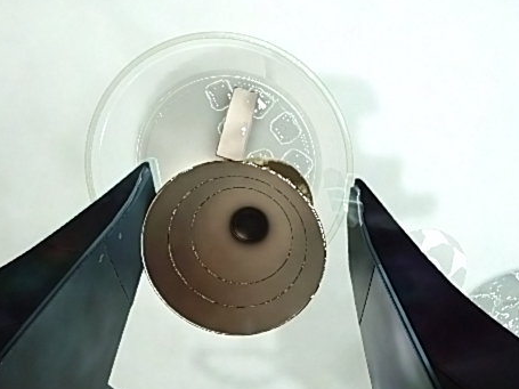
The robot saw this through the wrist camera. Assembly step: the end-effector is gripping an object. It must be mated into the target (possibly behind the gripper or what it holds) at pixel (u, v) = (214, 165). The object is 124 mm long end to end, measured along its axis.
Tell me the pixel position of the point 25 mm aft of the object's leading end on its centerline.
[259, 210]
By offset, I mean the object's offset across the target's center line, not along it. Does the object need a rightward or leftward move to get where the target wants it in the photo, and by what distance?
Leftward, 25.8 mm
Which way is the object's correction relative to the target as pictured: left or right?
Left
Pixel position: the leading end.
[262, 205]
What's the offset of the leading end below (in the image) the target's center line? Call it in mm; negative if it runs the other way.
20.6
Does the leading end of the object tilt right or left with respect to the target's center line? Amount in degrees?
4° right
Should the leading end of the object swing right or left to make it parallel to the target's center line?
left
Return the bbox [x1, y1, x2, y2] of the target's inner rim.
[90, 38, 346, 291]
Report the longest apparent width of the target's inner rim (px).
259
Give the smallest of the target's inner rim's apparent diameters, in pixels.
250
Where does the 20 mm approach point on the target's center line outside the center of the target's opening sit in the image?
[210, 165]
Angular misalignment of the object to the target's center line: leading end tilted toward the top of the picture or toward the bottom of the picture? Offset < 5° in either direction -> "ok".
ok
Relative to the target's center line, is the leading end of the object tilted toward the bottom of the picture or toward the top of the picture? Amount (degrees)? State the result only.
1° down
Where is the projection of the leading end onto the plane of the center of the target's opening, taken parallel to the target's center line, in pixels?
[262, 203]
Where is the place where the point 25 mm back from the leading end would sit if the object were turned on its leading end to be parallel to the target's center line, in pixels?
[262, 211]
